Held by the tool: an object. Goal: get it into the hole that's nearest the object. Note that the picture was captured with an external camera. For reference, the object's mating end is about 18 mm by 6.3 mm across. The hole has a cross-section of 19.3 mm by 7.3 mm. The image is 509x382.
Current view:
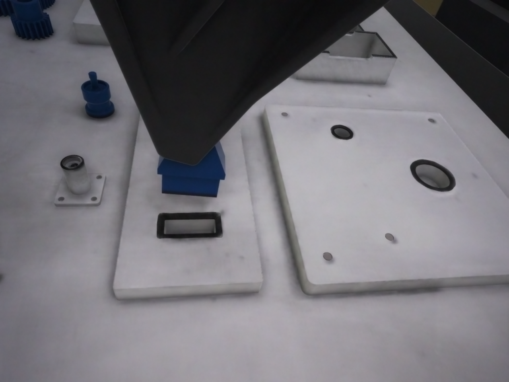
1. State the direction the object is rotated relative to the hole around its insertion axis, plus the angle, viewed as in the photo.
clockwise, 3°
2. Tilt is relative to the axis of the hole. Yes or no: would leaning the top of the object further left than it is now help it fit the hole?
yes
